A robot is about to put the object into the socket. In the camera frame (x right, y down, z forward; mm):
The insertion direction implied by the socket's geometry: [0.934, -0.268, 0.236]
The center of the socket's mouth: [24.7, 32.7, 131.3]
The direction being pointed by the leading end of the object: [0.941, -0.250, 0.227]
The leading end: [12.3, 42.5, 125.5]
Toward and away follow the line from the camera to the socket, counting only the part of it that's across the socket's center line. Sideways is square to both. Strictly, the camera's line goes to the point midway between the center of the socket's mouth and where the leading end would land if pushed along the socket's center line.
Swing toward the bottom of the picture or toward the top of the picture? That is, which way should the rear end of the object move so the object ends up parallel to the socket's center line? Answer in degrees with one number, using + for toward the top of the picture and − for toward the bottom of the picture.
-1

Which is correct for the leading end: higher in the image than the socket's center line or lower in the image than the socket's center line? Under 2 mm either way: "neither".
Lower

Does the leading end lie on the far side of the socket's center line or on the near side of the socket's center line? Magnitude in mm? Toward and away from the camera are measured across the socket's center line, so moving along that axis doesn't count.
0.2 mm to the near side
